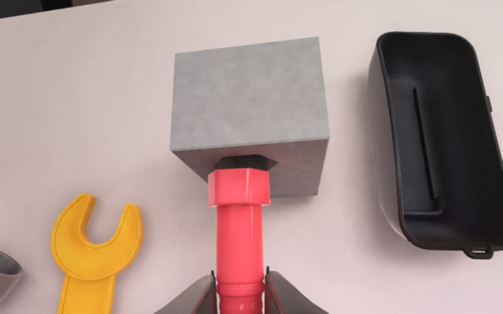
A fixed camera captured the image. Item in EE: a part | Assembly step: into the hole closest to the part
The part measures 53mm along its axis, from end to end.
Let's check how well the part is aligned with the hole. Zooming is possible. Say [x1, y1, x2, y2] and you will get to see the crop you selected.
[130, 84, 360, 314]
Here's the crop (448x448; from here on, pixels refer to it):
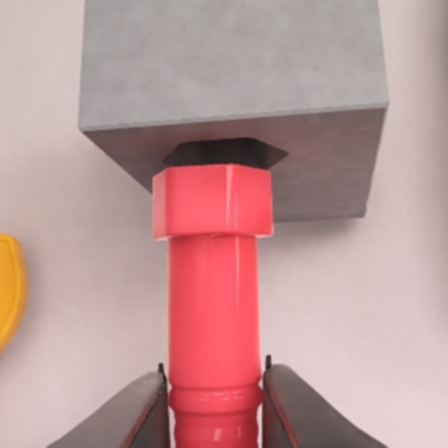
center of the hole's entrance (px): [225, 158]
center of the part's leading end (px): [211, 174]
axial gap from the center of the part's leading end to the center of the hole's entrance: 3 mm
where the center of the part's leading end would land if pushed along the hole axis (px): [210, 155]
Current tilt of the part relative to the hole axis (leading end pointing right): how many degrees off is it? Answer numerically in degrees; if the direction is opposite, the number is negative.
0
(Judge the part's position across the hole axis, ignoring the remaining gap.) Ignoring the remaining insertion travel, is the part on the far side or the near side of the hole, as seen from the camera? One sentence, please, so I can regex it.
It is on the near side.
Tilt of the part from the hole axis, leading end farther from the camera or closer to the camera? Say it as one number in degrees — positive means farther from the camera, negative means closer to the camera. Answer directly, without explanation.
-7
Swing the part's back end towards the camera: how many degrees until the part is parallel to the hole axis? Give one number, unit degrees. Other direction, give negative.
7
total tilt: 7 degrees
